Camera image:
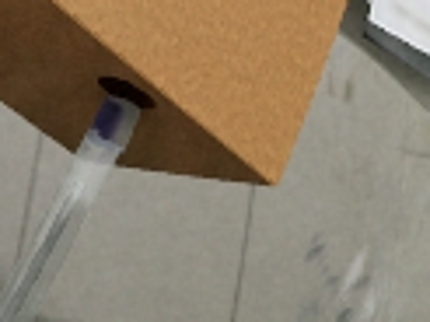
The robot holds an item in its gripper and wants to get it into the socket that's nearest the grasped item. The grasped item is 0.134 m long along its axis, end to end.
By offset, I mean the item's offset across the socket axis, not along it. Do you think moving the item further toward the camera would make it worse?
No
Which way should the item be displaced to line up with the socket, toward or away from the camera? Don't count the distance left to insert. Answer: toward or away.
toward
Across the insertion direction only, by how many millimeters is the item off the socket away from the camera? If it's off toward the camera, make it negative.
+6.6 mm
